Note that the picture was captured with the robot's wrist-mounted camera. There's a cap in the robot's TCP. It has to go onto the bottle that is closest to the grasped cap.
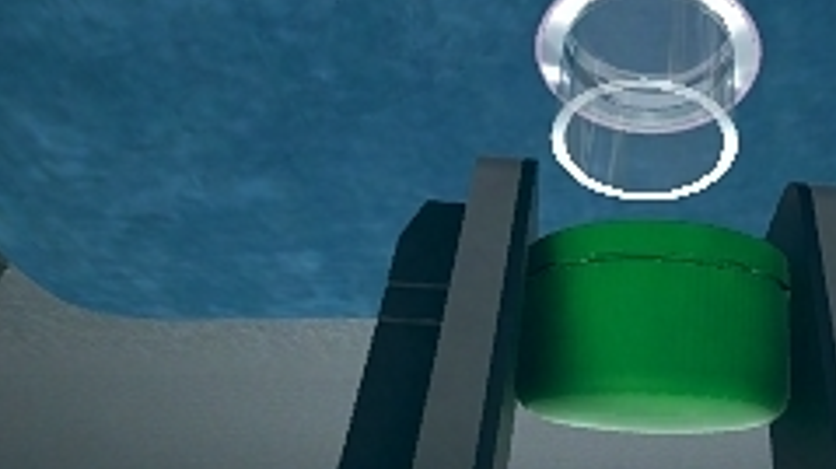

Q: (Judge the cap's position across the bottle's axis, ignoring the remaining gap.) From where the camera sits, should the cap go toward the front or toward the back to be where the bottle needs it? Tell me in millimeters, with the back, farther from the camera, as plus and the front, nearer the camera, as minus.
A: +1.6 mm
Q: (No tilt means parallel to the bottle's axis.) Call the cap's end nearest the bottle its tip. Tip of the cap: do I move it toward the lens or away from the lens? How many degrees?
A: Away from the lens, 15°
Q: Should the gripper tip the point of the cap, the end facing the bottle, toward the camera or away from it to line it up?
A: Away from it
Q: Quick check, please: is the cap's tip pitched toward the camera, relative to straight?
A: Yes
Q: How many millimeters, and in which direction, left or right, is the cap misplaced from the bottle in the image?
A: 2.0 mm, right
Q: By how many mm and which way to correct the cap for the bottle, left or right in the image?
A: 2.0 mm left
